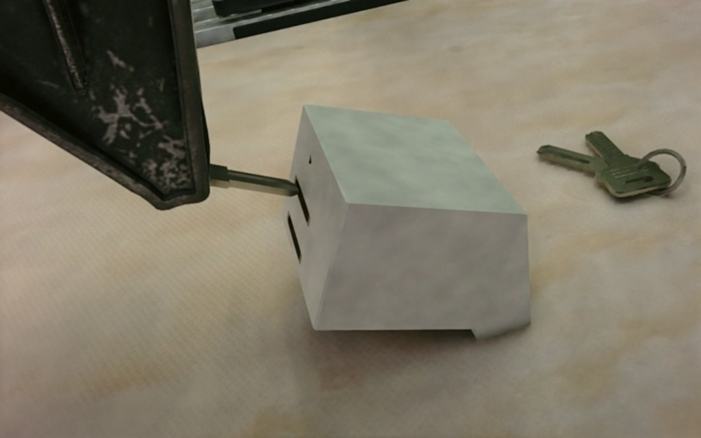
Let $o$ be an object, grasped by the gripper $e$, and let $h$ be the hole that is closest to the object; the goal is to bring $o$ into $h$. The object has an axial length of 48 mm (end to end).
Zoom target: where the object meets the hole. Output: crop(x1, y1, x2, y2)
crop(200, 120, 340, 260)
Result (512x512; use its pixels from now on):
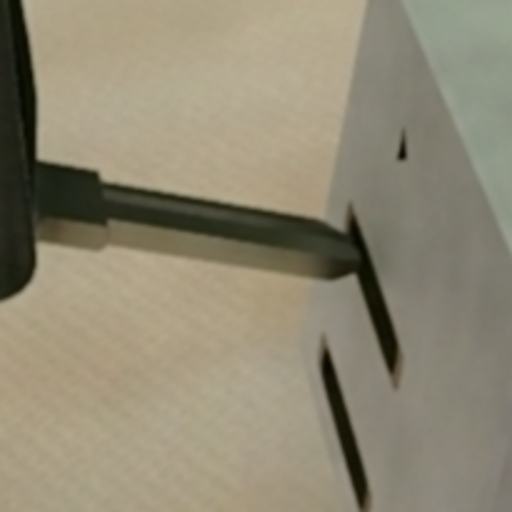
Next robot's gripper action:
Tilt the object's tail end 5.5° toward the bottom of the picture and 3.0° to the far side, pivoting on its leading end. Move the object 2.6 mm toward the bottom of the picture and 1.5 mm to the near side. Then guide it straight in.
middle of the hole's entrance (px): [371, 292]
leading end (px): [355, 254]
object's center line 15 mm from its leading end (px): [147, 219]
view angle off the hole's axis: 75.7°
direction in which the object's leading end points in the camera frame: [0.92, 0.14, 0.37]
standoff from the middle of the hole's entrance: 1.0 mm
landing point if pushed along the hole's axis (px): [369, 255]
